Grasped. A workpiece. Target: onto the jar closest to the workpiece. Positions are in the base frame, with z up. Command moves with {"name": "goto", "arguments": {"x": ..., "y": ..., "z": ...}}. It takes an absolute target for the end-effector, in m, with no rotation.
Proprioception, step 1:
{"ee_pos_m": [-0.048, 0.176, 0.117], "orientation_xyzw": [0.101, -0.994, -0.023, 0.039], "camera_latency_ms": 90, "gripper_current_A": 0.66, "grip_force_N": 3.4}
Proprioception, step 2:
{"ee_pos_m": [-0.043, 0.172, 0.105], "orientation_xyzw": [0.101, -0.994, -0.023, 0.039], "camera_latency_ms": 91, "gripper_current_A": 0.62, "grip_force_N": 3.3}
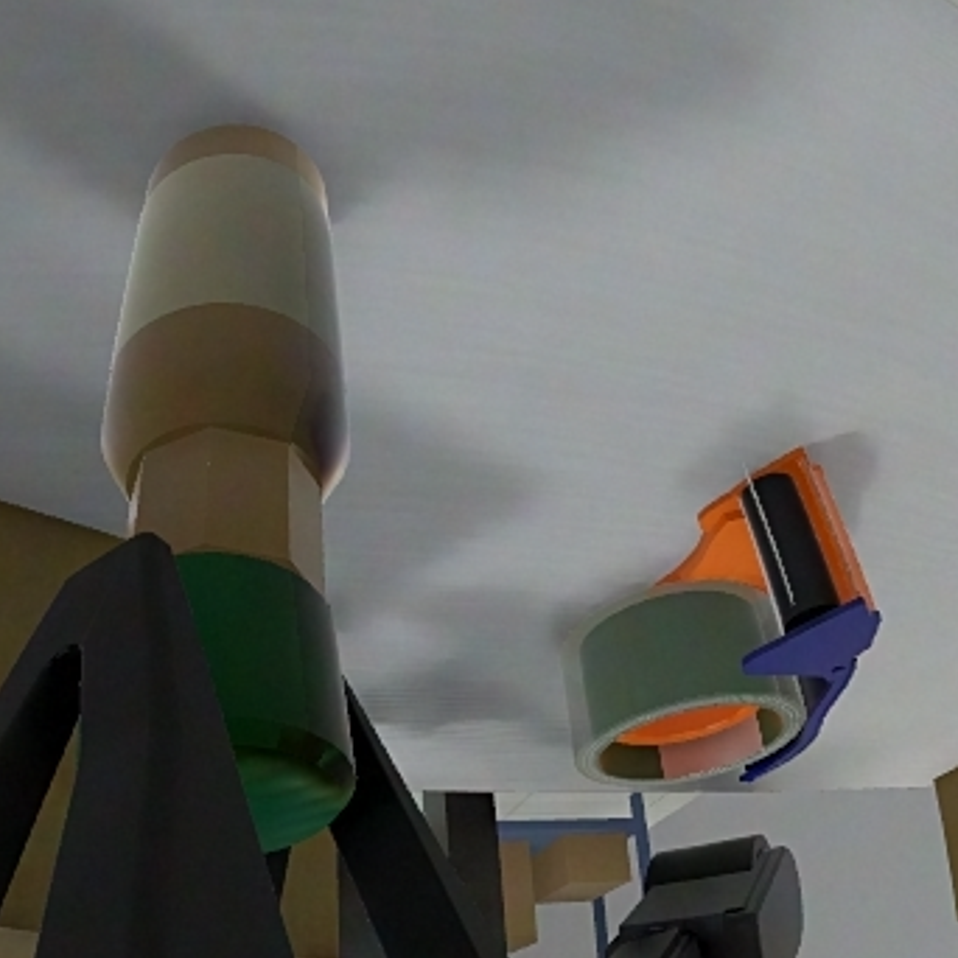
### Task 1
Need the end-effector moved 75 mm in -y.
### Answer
{"name": "goto", "arguments": {"x": -0.043, "y": 0.097, "z": 0.105}}
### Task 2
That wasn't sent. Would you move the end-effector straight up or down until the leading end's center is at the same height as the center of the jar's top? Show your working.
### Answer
Now at [-0.043, 0.172, 0.105]
Move by [0.000, 0.000, -0.005]
x: -0.043 + 0.000 = -0.043
y: 0.172 + 0.000 = 0.172
z: 0.105 - 0.005 = 0.100
Final answer: {"name": "goto", "arguments": {"x": -0.043, "y": 0.172, "z": 0.100}}
